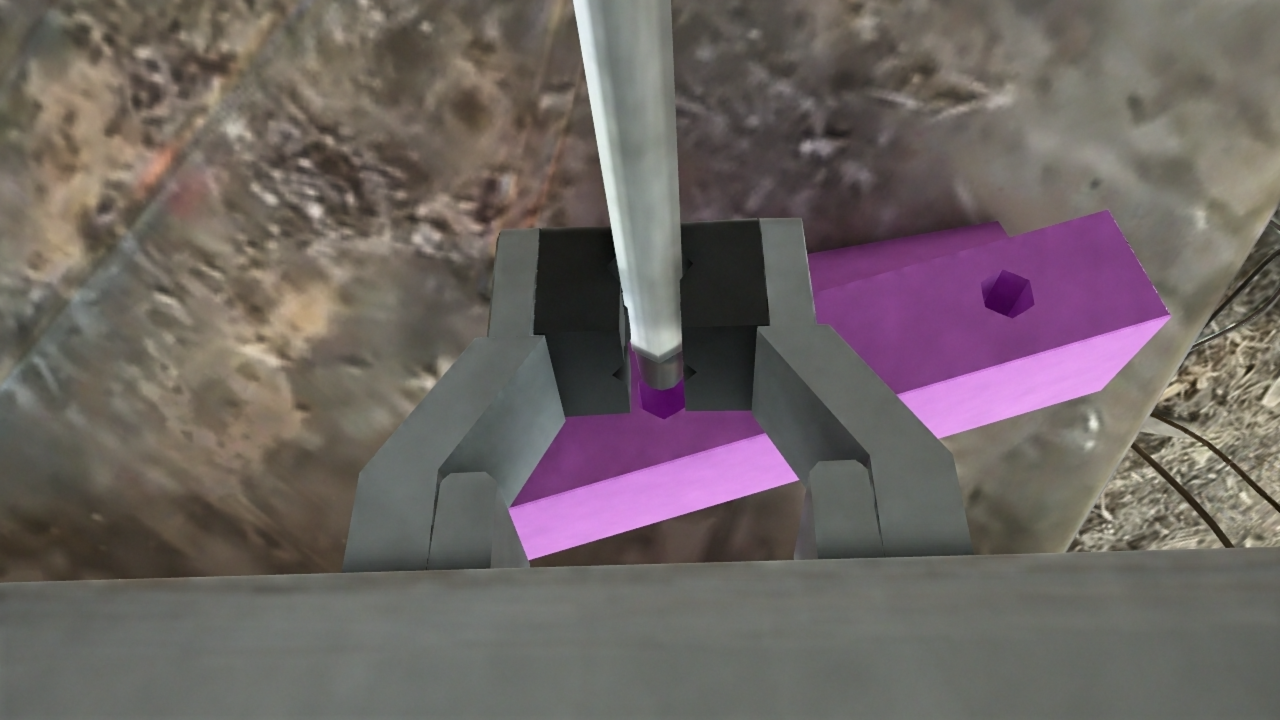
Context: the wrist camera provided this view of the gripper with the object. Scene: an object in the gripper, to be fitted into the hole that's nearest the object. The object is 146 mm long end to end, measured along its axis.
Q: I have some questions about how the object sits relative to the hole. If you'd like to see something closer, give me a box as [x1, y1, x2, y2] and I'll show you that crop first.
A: [480, 240, 840, 600]
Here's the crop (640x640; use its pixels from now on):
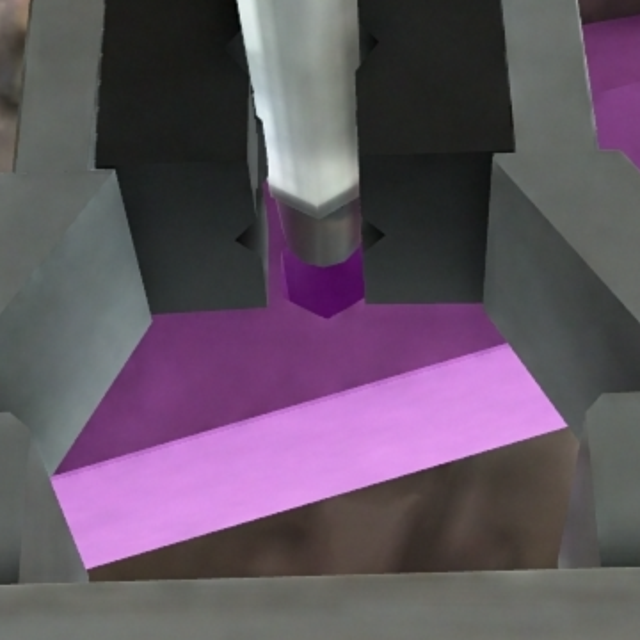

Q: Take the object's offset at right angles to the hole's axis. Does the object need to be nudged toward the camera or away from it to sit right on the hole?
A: Away from it

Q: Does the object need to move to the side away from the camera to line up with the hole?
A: Yes

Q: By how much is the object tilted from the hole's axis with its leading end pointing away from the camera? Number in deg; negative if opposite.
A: 1

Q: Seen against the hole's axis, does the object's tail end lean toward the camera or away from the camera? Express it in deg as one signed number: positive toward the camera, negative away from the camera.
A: 1

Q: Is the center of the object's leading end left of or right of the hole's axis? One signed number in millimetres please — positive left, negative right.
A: -0.2

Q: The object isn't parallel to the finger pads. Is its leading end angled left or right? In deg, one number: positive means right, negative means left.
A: 0

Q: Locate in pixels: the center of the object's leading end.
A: (323,233)

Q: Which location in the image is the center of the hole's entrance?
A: (325,271)

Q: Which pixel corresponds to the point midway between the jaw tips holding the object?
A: (306,14)

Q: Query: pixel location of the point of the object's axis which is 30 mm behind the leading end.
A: (306,66)

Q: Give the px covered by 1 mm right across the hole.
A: 10.0

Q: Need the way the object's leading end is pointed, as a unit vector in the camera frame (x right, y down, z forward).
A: [0.06, 0.39, 0.92]

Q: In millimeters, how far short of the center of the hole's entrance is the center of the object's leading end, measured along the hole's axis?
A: 26.6 mm

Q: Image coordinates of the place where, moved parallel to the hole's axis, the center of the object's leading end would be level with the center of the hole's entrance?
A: (334,343)

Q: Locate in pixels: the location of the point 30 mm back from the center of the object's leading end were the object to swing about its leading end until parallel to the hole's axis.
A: (305,56)

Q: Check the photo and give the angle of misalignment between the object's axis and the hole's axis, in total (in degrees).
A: 1°
